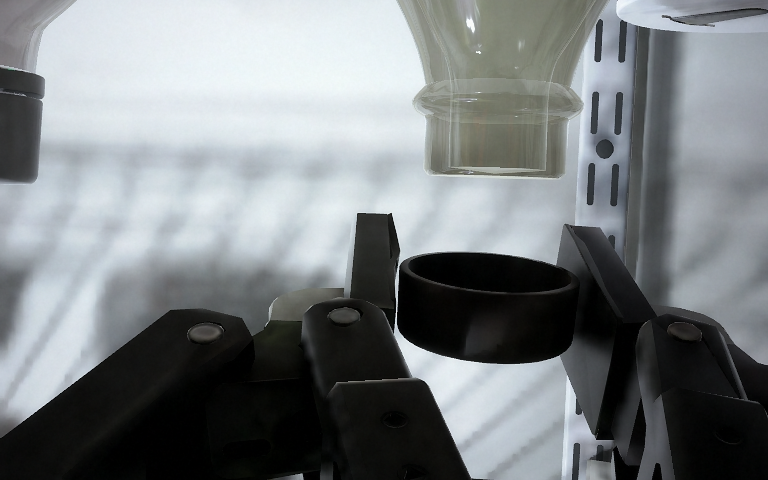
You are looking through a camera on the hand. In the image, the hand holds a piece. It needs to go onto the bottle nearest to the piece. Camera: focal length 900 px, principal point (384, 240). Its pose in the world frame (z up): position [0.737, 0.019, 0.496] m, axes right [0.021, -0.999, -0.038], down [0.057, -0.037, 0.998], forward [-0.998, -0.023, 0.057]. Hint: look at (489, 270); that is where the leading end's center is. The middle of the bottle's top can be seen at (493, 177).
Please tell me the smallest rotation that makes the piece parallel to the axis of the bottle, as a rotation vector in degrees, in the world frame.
[1, 9, 0]
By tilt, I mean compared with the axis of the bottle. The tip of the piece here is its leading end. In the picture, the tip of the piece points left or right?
right
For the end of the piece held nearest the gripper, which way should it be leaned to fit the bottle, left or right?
right
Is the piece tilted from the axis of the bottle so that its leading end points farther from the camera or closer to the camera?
Closer
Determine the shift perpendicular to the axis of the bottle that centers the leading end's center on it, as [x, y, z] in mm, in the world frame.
[-5.0, -0.8, 0.0]
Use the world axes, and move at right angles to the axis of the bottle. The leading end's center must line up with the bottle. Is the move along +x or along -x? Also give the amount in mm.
5 mm -x
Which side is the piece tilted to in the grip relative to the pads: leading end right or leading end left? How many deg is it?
0.1° left
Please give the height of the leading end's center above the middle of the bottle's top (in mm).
16
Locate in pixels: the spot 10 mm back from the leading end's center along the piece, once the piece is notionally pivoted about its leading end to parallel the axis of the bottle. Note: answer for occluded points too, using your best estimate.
(486, 329)
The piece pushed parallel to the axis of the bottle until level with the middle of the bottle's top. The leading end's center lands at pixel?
(493, 176)
